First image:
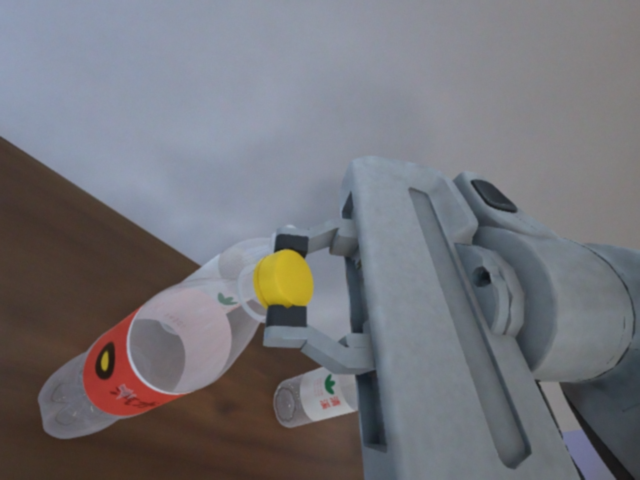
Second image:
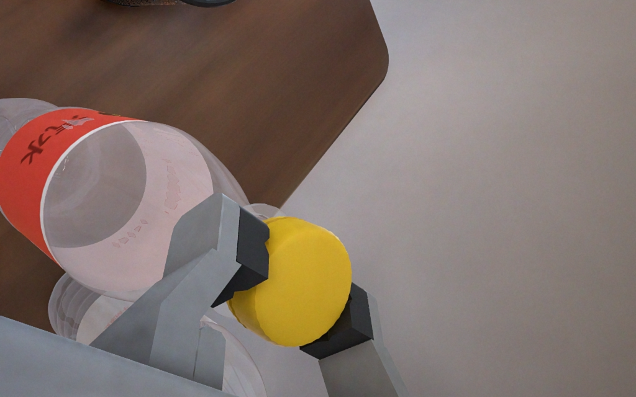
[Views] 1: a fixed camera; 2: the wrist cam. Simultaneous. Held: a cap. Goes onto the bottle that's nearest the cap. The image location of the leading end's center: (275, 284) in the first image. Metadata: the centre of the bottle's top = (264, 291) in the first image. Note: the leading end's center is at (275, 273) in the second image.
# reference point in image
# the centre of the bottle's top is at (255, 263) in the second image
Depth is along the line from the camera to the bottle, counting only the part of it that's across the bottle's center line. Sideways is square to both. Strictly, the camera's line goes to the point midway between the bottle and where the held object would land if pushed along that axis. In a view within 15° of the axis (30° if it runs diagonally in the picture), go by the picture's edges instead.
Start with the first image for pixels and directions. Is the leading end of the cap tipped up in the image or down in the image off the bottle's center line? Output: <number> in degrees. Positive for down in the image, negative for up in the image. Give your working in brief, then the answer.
Leading end at (275, 284)
10 mm back along its center line: (290, 279)
If it were straight, that would be at (289, 276)
The difference has a component of 2.8 px down in the image
At about 1.97 px/mm, that's 2.8 / 1.97 = 1.4 mm
Its tail end leans asin(1.4 / 10) = 8° that way, so its leading end points up in the image
Final answer: -8

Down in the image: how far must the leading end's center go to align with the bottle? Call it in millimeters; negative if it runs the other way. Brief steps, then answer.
Leading end at (275, 284), bottle at (264, 291)
Gap along the axis ≈ 8.8 mm
Pushed straight on, it lands at (264, 291)
Its miss has a component of 0.1 px down in the image
Scale that way ≈ 1.86 px/mm
Offset = 0.1 / 1.86 = 0.1 mm
Final answer: -0.1

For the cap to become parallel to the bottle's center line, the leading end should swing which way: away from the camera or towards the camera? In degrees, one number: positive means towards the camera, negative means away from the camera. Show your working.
If it were straight, the cap would be seen about 54° from end-on
It's seen about 49° from end-on
Its tail end leans 54 - 49 = 5° towards the camera, so its leading end points away from the camera
Final answer: 5

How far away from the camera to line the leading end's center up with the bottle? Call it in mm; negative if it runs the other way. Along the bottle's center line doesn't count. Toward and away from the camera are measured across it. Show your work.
The first image: leading end at (275, 284), bottle at (264, 291)
The second image: leading end at (275, 273), bottle at (255, 263)
Let g be the gap along the axis, d the offset away from the first image's camera, and s the offset downward in the first image
s ≈ 0.1 mm
In the first image it looks 6.8 mm out along the axis: 0.77 g + 0.63 d = 6.8
In the second image it looks 0.0 mm across the axis (down is positive): 0.8 d + 0.59 s = 0.0
Solving: g = 8.9 mm, d = -0.1 mm
Final answer: 0.1
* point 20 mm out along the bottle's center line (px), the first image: (291, 275)
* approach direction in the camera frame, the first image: [-0.79, 0.49, 0.37]
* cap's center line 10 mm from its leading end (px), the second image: (297, 284)
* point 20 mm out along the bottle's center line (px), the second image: (305, 287)
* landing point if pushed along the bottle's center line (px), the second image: (255, 263)

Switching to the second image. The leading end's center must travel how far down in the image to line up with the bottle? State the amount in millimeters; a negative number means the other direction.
0.0
